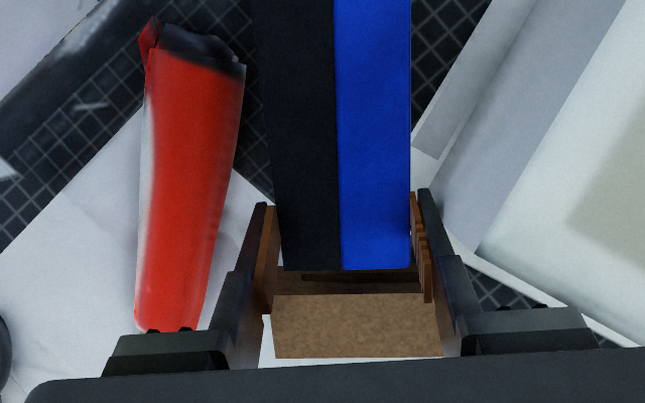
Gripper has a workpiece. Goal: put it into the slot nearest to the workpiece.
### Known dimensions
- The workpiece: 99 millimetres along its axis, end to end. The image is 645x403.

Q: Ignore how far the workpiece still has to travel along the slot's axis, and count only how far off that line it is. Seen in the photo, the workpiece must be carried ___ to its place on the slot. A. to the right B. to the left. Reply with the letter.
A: A
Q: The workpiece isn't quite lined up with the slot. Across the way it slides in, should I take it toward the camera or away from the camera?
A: away
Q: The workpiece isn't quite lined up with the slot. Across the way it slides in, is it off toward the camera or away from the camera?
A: toward
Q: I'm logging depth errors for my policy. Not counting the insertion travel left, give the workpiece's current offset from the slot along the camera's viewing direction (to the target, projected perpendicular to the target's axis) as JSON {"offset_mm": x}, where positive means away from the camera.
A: {"offset_mm": -4.2}
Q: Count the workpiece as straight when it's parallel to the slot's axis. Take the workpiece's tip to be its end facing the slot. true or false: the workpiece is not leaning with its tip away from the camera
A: true
